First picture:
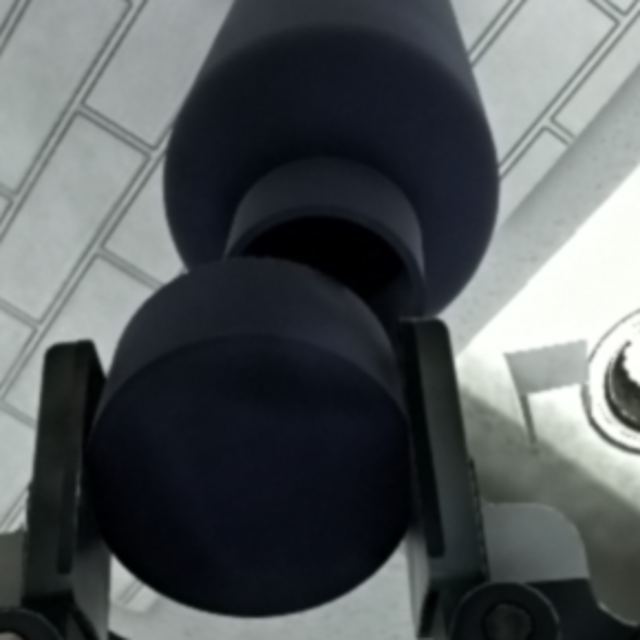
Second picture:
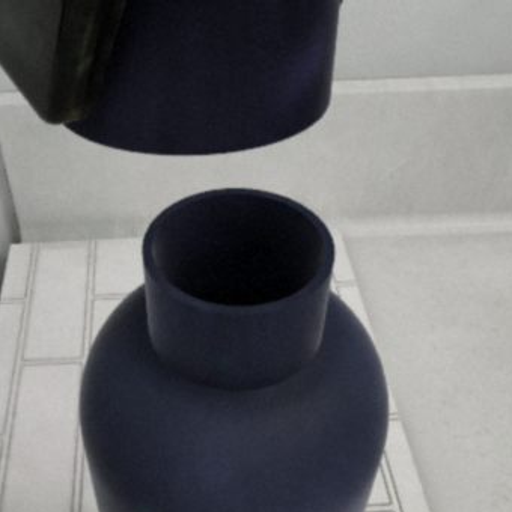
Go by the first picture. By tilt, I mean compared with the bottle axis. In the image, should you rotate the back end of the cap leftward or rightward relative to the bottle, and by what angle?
Leftward, 4.5°

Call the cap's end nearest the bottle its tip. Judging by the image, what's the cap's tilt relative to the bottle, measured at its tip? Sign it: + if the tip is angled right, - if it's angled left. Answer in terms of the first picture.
-4.5°

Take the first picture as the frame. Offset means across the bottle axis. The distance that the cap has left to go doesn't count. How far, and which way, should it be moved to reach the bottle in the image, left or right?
8.5 mm right

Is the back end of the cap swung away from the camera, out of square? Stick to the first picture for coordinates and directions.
No

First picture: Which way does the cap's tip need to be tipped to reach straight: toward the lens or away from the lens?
Toward the lens, by 7.6°.

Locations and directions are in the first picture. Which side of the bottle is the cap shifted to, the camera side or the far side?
The camera side, 1.8 mm.
